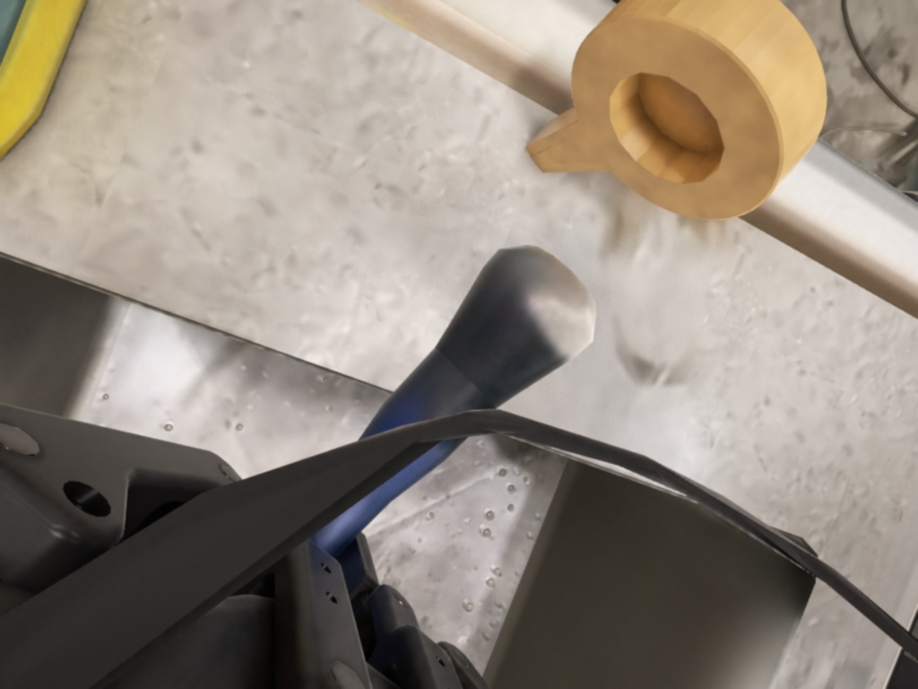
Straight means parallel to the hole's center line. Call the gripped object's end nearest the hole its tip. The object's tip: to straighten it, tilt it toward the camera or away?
Away, by 2°.

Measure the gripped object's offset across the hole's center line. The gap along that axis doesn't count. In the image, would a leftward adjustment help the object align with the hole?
Yes

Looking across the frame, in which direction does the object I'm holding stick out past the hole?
To the right.

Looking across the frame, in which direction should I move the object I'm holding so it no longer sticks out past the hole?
To the left.

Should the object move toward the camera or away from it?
toward

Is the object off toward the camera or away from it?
away

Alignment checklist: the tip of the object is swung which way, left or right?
right
